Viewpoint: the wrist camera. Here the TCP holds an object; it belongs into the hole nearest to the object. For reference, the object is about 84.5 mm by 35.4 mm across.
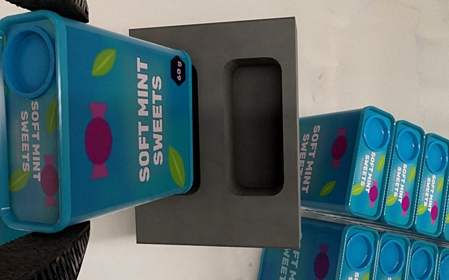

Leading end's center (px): (166, 122)
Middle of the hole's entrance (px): (171, 129)
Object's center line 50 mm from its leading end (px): (111, 122)
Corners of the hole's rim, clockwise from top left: (142, 64), (197, 61), (200, 195), (146, 195)
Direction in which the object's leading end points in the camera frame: [0.42, -0.04, 0.91]
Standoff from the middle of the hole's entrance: 0.020 m
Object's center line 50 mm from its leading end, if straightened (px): (131, 122)
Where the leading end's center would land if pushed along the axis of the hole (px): (176, 122)

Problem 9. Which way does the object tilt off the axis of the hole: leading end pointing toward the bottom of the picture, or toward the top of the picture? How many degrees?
Down, 1 degree

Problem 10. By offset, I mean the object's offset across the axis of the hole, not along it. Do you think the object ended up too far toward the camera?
Yes

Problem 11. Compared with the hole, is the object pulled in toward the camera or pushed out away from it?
Pulled in

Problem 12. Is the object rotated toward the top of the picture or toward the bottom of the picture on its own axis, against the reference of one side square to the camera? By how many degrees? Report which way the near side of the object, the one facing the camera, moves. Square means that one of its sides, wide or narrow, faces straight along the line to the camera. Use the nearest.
0 degrees

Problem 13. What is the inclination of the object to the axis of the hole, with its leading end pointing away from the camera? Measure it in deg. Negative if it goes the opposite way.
-13

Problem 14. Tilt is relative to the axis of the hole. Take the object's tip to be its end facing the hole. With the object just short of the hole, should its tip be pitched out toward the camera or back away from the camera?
Back away from the camera
